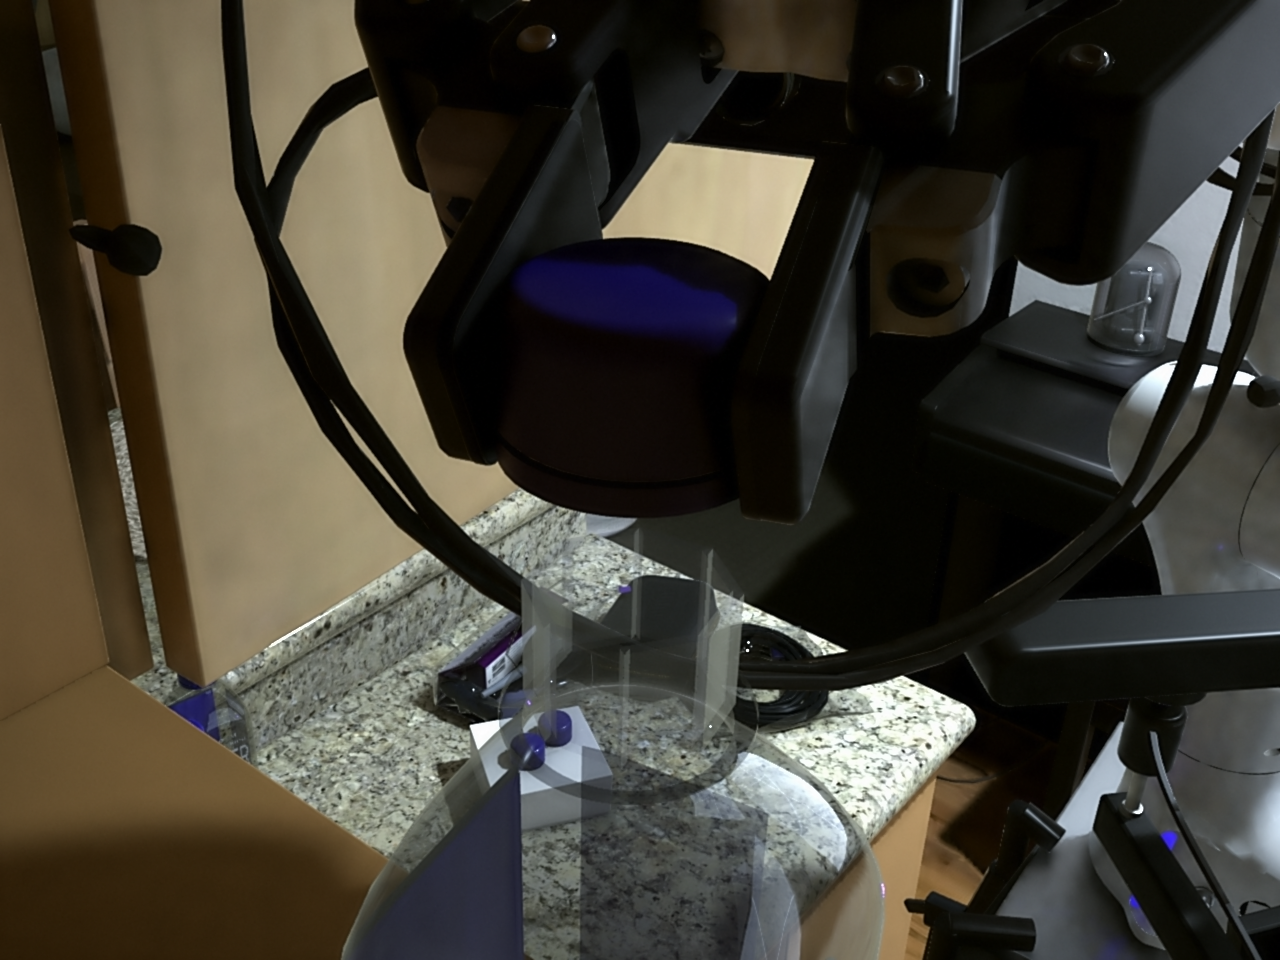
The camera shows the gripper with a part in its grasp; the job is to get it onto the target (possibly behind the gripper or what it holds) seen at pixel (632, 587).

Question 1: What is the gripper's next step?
Shift the part 2.1 mm towards the camera. Then slide it straight on.
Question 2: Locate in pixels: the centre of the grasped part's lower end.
[634, 447]
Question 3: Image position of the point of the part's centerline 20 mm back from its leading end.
[638, 276]
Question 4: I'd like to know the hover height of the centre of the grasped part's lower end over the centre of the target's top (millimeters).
17.3 mm
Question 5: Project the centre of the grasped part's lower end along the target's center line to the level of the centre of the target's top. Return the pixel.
[630, 576]
